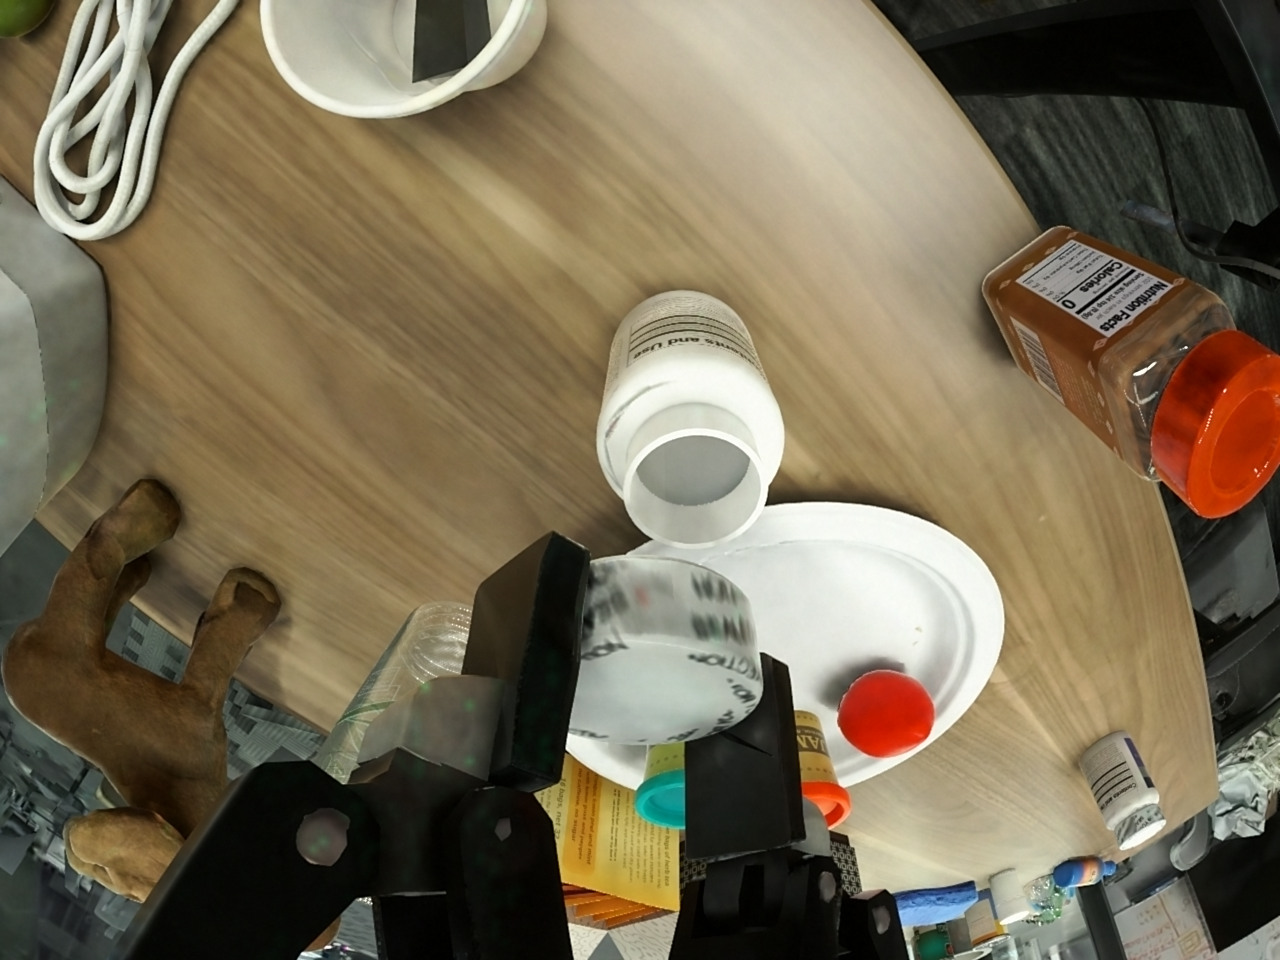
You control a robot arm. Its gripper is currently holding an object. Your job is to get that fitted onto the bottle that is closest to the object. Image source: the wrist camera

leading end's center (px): (641, 619)
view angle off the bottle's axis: 34 degrees
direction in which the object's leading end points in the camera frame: [0.01, -0.70, 0.72]
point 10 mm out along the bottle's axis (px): (698, 520)
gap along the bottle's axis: 34 mm
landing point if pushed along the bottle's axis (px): (644, 506)

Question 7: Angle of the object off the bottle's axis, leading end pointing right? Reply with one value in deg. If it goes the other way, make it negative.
0

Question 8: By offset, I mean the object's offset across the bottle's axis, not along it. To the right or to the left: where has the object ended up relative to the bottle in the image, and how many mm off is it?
To the left, 11 mm

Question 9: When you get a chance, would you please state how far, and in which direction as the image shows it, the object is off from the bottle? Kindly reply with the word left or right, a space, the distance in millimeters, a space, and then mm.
left 11 mm

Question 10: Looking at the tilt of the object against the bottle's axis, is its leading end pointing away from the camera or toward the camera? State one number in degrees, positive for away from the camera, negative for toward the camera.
-12

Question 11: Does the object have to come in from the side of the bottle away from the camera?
Yes
